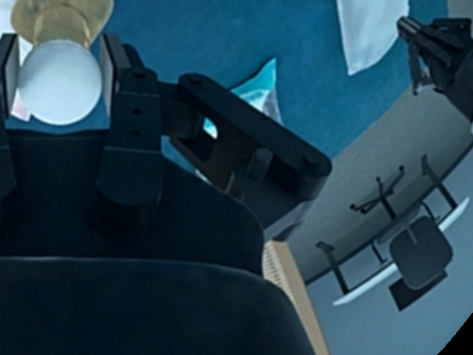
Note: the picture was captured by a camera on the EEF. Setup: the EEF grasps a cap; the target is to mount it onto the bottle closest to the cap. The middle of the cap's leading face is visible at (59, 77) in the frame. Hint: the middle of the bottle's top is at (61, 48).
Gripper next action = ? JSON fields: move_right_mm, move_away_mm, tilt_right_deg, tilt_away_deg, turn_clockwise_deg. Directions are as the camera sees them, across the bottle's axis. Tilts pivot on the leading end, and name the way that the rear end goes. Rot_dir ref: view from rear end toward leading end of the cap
{"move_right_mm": 0.6, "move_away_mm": 1.5, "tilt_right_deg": 0, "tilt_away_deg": 29, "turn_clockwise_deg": 0}
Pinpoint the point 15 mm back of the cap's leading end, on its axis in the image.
(59, 82)
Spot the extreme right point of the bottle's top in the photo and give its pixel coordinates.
(90, 48)
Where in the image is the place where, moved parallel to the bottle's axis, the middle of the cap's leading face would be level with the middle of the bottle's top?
(59, 46)
